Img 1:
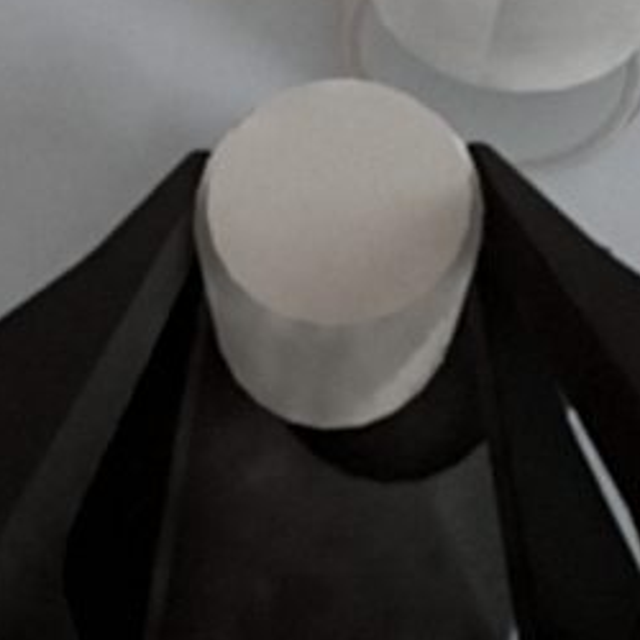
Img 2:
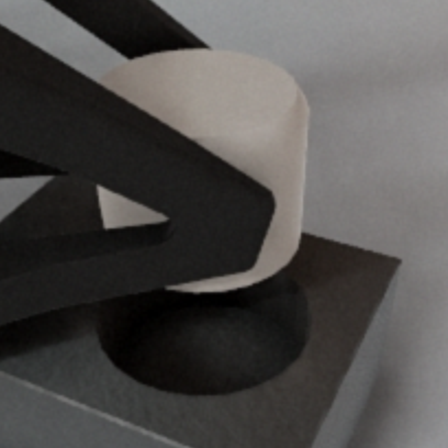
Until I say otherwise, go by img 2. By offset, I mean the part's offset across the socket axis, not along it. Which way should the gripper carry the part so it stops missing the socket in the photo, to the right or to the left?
It should carry it to the left.
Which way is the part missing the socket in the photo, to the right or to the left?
It's missing it to the right.
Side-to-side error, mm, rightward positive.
1.4 mm
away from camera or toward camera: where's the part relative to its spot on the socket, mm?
away from camera, 9.0 mm
